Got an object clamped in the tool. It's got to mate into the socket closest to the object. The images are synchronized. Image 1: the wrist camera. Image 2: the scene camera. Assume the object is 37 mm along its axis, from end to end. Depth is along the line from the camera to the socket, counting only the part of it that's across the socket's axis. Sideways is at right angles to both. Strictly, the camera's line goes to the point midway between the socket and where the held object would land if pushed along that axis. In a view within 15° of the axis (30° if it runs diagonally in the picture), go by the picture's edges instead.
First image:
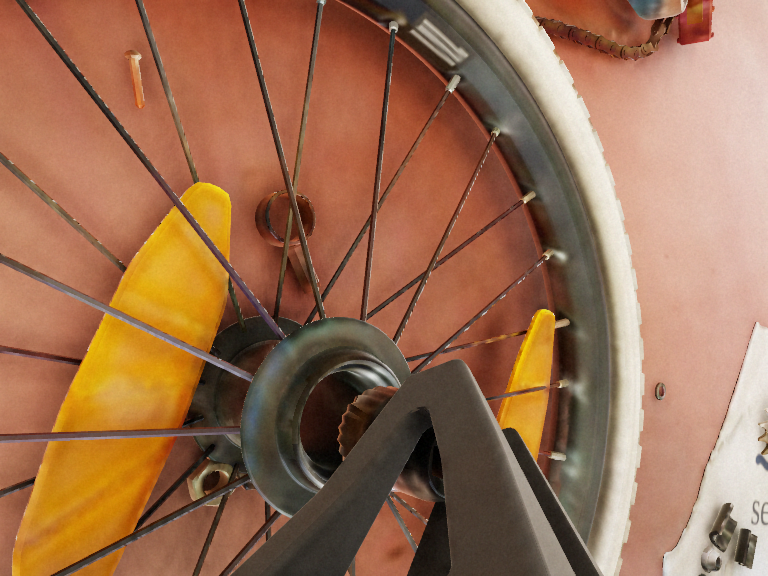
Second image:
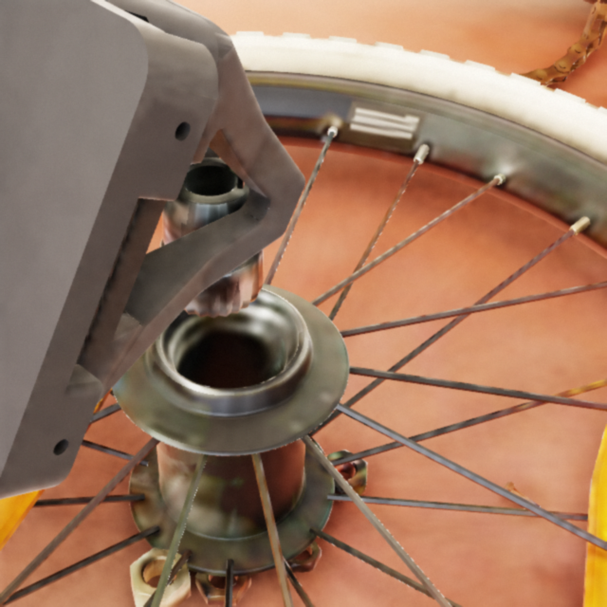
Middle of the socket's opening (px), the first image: (355, 424)
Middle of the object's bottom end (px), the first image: (373, 431)
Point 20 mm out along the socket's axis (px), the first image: (398, 438)
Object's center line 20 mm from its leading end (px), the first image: (424, 447)
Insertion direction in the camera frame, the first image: [-0.59, 0.02, 0.81]
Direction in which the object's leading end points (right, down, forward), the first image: [-0.59, 0.03, 0.80]
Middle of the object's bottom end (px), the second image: (212, 287)
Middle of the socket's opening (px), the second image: (229, 334)
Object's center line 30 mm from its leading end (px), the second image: (210, 182)
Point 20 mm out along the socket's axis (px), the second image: (228, 272)
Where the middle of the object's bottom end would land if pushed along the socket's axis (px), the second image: (213, 331)
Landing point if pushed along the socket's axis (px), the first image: (343, 421)
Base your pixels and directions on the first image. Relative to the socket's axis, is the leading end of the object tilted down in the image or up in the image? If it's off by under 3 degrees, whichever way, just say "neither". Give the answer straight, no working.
neither
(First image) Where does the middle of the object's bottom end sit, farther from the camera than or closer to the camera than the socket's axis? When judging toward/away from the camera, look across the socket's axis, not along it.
Closer
